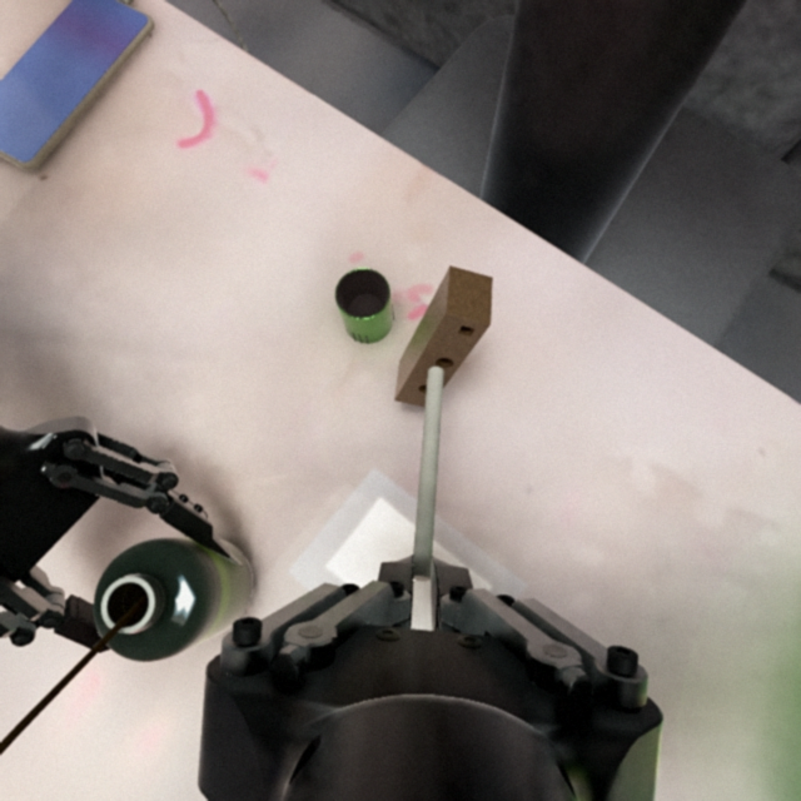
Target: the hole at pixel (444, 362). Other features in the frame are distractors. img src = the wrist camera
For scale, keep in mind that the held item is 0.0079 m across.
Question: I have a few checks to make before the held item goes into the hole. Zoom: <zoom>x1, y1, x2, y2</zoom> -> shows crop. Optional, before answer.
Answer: <zoom>370, 310, 500, 440</zoom>
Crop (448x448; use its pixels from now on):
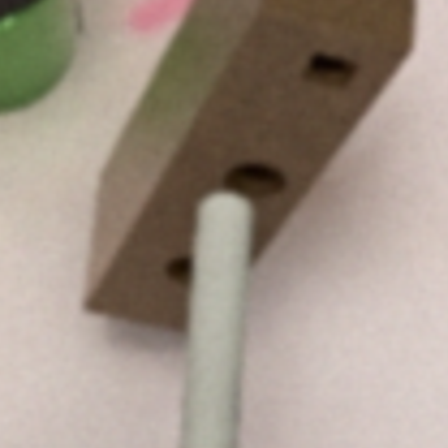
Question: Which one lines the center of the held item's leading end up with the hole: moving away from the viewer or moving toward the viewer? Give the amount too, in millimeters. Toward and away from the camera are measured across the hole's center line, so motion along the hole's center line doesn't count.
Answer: away, 12.2 mm
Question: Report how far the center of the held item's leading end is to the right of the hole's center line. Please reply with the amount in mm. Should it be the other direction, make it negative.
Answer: -4.1
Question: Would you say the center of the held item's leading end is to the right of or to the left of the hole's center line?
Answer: left
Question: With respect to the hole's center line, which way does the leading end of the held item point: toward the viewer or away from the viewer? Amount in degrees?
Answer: away, 5°
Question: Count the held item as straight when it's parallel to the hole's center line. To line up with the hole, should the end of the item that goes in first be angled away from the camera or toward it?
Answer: toward
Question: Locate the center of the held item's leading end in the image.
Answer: (225, 208)
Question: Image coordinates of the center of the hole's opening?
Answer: (255, 181)
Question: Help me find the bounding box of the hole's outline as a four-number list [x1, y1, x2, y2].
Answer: [223, 163, 286, 197]
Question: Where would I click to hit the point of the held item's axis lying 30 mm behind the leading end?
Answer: (213, 382)
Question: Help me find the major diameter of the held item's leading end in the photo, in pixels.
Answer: 54 px
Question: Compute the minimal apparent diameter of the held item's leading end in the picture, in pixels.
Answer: 32 px
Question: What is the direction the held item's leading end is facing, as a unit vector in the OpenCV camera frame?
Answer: [0.09, -0.83, 0.54]
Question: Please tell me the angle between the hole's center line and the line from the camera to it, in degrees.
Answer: 58°
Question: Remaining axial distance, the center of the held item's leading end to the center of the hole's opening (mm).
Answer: 12.7 mm
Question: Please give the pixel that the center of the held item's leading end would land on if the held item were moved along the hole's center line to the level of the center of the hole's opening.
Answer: (232, 135)
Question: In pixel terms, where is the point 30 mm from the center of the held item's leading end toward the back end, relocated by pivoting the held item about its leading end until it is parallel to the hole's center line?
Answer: (209, 391)
